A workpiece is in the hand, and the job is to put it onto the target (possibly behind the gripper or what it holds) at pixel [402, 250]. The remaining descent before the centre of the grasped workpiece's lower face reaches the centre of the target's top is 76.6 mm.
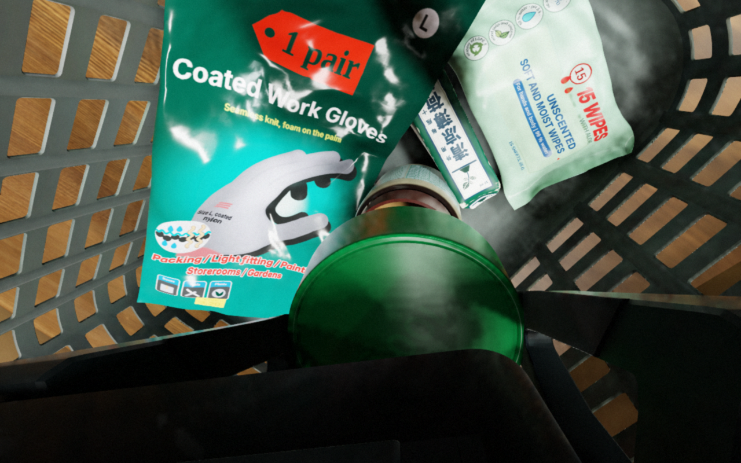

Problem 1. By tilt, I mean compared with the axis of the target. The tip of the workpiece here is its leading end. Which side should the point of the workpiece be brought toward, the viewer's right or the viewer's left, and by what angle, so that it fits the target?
The viewer's right, 7°
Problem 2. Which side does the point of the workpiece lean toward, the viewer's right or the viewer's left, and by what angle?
The viewer's left, 7°
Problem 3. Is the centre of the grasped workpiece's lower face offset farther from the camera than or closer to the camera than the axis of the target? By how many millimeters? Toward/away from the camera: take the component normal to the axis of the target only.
17.6 mm closer
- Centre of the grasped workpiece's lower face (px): [403, 302]
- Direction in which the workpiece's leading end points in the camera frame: [0.07, -0.38, 0.92]
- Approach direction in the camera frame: [0.18, -0.37, 0.91]
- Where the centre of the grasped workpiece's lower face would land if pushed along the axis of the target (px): [417, 222]
